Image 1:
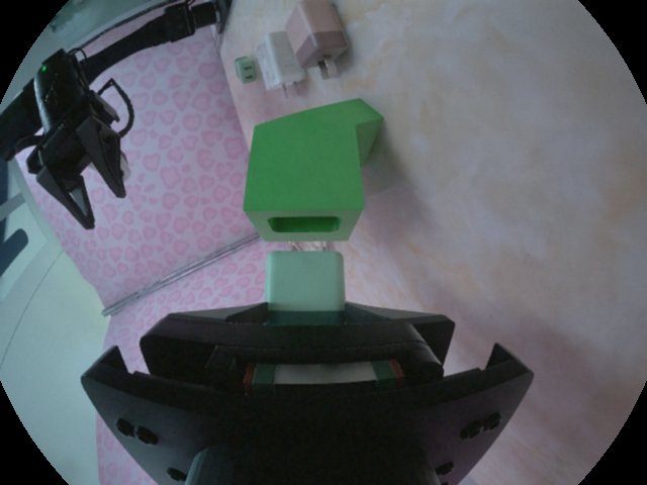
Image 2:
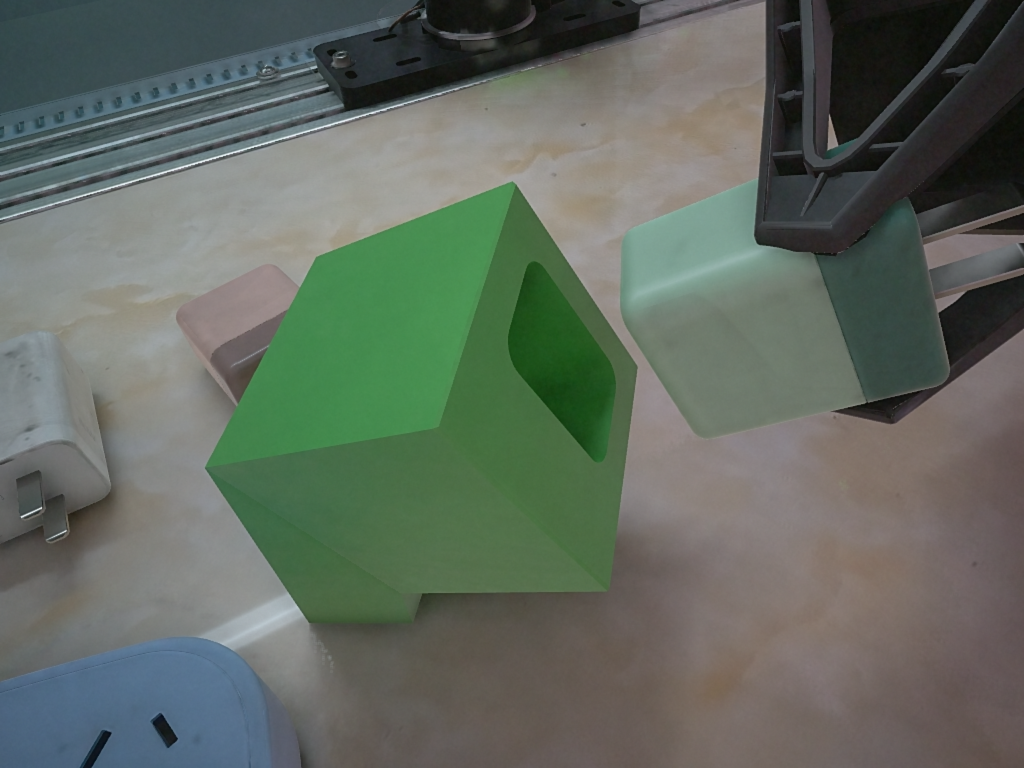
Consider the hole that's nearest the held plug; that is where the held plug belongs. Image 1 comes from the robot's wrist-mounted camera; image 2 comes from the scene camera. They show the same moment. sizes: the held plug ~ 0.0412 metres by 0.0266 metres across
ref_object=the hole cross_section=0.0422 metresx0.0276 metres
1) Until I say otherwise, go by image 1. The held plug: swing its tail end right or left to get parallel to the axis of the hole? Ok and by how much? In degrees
1 degree right
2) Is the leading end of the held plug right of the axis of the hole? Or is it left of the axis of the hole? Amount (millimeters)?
0.1 mm right
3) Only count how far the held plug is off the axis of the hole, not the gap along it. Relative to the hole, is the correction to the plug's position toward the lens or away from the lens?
Away from the lens
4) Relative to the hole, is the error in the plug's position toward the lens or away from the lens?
Toward the lens
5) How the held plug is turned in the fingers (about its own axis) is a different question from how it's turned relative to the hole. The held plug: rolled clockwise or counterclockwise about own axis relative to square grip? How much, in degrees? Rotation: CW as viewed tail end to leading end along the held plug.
0 degrees
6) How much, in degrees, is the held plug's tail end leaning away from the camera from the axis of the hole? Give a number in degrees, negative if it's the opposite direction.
-7
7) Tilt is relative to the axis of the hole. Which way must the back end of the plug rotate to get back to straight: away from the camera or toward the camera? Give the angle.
Away from the camera, 7°
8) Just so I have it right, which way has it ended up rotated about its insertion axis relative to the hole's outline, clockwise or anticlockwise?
Clockwise
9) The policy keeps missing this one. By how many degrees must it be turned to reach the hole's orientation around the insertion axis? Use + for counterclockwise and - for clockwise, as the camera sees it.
2°
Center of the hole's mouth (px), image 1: (304, 225)
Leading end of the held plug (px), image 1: (305, 257)
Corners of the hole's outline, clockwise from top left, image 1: (265, 217), (342, 216), (337, 231), (273, 232)
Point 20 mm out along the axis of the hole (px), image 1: (304, 258)
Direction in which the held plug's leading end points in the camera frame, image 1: [-0.02, -0.92, 0.38]
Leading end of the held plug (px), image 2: (659, 341)
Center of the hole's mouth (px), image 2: (568, 365)
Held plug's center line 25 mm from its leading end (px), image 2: (790, 300)
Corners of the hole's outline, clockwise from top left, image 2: (531, 249), (618, 373), (603, 472), (502, 354)
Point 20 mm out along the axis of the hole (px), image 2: (658, 346)
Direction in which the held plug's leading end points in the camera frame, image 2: [-0.85, 0.27, 0.46]
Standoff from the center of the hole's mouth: 19.9 mm
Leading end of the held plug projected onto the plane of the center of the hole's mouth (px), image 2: (570, 359)
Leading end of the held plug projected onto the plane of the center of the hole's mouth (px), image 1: (305, 224)
